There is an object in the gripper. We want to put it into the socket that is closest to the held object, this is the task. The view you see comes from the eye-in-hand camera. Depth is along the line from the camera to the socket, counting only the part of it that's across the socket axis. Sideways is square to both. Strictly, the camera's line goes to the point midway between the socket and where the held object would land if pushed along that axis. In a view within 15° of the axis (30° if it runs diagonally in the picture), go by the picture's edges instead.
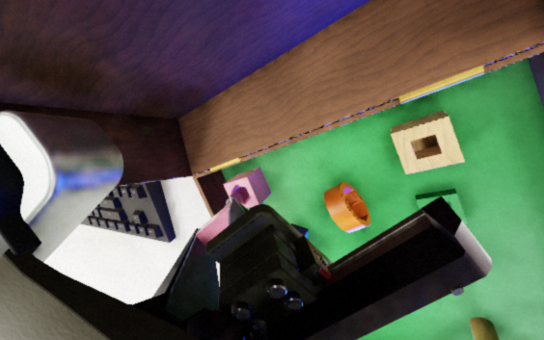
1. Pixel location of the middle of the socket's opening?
(240, 194)
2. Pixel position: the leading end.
(236, 198)
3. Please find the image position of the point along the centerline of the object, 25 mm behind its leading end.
(230, 208)
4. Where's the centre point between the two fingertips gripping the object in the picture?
(221, 218)
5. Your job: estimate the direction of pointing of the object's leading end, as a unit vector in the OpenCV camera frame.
[0.26, -0.20, 0.95]
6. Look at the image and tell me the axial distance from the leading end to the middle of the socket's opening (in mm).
3.0
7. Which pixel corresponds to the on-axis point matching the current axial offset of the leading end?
(239, 196)
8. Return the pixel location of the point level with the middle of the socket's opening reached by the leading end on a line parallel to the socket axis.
(237, 197)
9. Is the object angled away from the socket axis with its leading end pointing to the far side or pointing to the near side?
far side
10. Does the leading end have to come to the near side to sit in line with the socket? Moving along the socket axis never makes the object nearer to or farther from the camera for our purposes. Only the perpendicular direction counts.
yes
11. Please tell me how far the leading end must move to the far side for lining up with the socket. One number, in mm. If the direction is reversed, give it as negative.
-4.3
